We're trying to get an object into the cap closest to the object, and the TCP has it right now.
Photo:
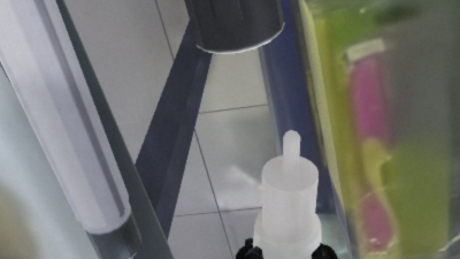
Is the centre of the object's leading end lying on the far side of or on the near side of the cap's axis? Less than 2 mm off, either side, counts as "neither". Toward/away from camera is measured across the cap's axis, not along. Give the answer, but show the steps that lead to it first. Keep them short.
Leading end at (292, 131), cap at (240, 33)
Gap along the axis ≈ 12.5 mm
Pushed straight in, it lands at (275, 39)
Its miss has a component of 12.7 px to the near side
Scale that way ≈ 3.7 px/mm
Offset = 12.7 / 3.7 = 3.4 mm
Final answer: near side
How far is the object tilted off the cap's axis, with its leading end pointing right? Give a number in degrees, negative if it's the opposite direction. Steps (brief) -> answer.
Leading end at (292, 131)
20 mm back along its center line: (287, 241)
If it were straight, that would be at (311, 239)
The difference has a component of 24.2 px left
At about 6.75 px/mm, that's 24.2 / 6.75 = 3.6 mm
Its tail end leans asin(3.6 / 20) = 10° that way, so its leading end points right
Final answer: 10
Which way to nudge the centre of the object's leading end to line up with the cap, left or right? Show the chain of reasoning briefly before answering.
Leading end at (292, 131), cap at (240, 33)
Gap along the axis ≈ 12.5 mm
Pushed straight in, it lands at (275, 39)
Its miss has a component of 33.4 px right
Scale that way ≈ 9.0 px/mm
Offset = 33.4 / 9.0 = 3.7 mm
Final answer: left
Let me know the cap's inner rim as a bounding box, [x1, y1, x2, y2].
[203, 17, 277, 52]
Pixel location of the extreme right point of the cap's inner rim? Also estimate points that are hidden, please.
(278, 25)
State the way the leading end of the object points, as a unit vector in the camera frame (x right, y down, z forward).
[-0.01, -0.81, -0.58]
